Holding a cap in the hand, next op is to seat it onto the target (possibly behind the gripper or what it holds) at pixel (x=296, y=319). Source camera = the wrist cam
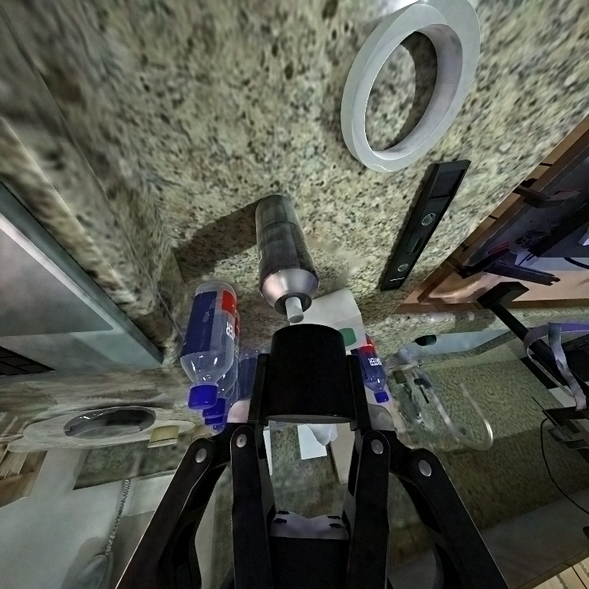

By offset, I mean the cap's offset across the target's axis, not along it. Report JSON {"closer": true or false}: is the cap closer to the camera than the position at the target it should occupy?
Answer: {"closer": false}

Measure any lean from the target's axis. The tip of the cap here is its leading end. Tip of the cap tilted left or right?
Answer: Right

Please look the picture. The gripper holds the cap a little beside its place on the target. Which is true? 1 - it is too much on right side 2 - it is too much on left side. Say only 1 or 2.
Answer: 1

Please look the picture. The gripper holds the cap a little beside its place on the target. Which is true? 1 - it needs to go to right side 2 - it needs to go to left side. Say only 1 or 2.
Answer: 2

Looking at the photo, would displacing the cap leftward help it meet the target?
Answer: Yes
